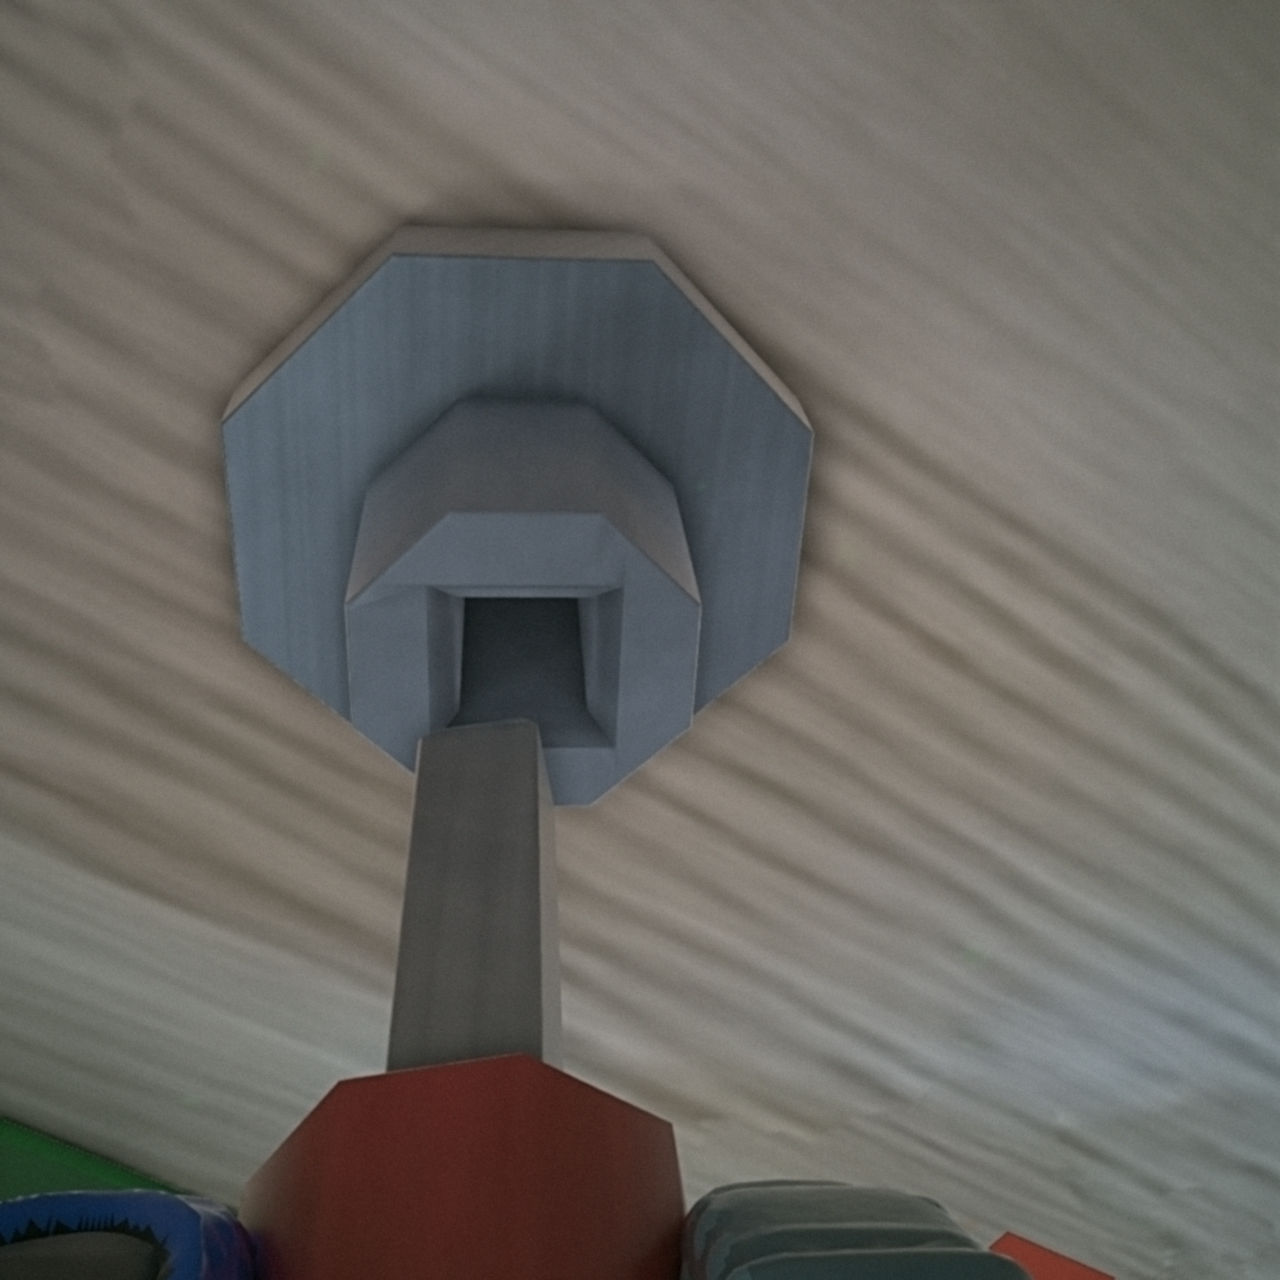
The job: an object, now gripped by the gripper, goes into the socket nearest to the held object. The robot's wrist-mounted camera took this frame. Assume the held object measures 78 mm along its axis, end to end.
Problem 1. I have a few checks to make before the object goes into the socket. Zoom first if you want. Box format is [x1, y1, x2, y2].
[240, 530, 820, 1110]
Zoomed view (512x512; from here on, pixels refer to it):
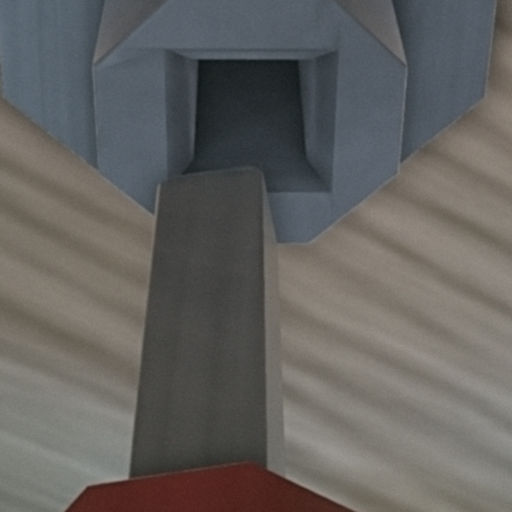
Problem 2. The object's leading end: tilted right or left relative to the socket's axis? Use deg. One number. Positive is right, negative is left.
0
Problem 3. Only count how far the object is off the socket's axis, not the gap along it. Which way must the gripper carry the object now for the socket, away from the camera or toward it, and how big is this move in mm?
Toward the camera, 2.6 mm.
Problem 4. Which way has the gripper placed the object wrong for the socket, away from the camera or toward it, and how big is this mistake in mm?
Away from the camera, 2.6 mm.
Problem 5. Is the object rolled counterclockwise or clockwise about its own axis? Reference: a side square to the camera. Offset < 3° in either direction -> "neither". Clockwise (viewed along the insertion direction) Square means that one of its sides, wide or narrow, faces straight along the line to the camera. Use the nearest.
counterclockwise
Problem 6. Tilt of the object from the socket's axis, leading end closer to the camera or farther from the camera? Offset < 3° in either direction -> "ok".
ok
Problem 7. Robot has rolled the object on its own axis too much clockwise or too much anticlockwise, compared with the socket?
anticlockwise
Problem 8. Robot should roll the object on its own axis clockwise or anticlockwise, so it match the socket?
clockwise
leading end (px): [219, 201]
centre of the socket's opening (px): [251, 122]
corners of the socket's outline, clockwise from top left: [171, 54], [331, 55], [325, 186], [175, 186]
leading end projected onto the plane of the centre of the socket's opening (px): [220, 151]
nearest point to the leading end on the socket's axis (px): [252, 171]
